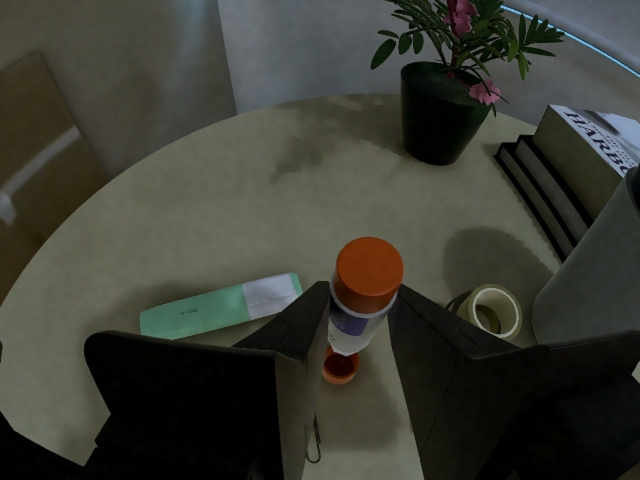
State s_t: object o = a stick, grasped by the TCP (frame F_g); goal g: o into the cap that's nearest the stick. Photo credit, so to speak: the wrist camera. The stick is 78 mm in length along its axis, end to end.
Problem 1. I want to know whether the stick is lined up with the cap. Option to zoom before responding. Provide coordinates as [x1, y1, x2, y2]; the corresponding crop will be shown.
[270, 240, 420, 390]
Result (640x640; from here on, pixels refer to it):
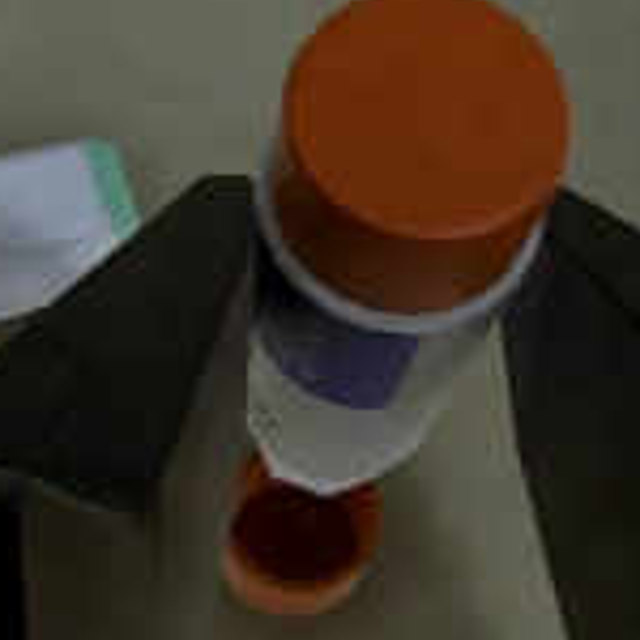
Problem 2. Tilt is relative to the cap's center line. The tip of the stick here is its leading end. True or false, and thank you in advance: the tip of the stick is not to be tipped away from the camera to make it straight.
True
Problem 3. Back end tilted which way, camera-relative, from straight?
Toward the camera.
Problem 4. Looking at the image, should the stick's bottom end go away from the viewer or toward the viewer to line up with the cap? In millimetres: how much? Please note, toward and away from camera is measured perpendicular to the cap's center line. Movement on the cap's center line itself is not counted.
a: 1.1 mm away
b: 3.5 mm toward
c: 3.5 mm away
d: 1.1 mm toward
b
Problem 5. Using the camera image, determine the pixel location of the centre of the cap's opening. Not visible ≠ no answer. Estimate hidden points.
[301, 514]
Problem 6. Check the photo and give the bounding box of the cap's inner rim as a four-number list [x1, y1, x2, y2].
[230, 448, 371, 581]
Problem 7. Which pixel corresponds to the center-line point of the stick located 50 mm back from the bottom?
[378, 268]
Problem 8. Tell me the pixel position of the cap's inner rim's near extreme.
[282, 579]
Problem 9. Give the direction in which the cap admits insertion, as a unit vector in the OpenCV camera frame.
[-0.01, 0.58, 0.81]
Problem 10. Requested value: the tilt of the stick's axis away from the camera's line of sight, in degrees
15°
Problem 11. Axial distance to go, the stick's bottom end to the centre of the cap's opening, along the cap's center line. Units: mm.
Hard to tell when looking along the axis: roughly 26 to 45 mm. A side view would help.
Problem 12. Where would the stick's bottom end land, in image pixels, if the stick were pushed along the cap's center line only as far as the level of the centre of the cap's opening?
[306, 489]
